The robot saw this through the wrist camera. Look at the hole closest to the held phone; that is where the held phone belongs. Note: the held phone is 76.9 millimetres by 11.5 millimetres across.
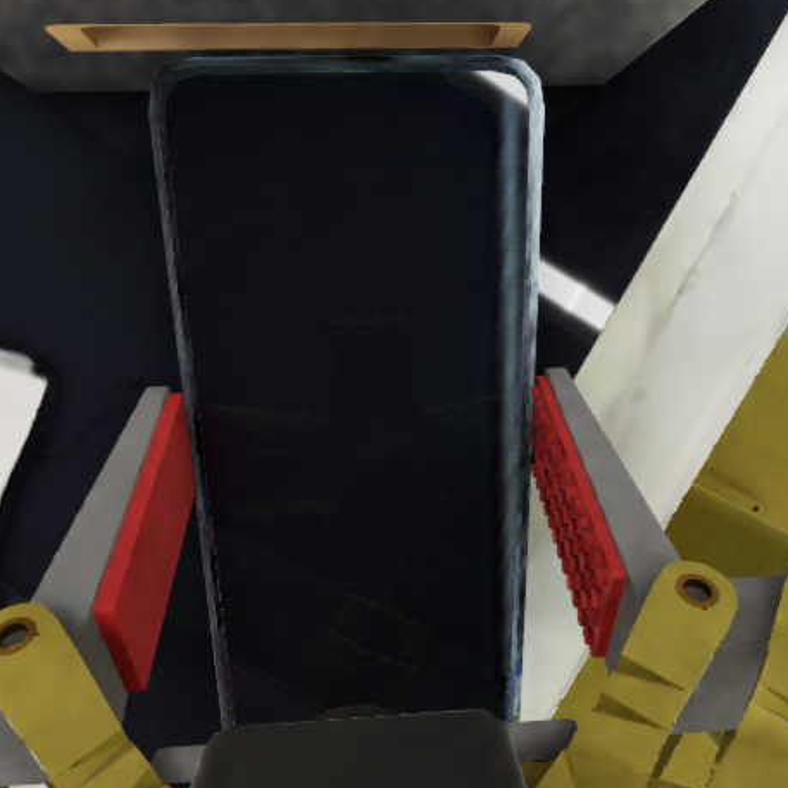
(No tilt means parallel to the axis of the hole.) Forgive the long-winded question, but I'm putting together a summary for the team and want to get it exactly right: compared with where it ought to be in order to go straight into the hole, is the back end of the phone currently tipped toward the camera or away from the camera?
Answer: Away
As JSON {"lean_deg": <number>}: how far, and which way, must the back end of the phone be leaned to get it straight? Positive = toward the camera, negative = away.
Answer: {"lean_deg": 5.1}
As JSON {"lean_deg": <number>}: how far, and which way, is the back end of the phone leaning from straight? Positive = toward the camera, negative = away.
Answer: {"lean_deg": -5.1}
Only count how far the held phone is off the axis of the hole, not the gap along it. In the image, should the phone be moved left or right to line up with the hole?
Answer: Left
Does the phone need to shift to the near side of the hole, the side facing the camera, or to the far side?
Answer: near
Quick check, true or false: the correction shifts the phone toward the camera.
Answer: True
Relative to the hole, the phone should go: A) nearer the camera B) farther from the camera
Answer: A
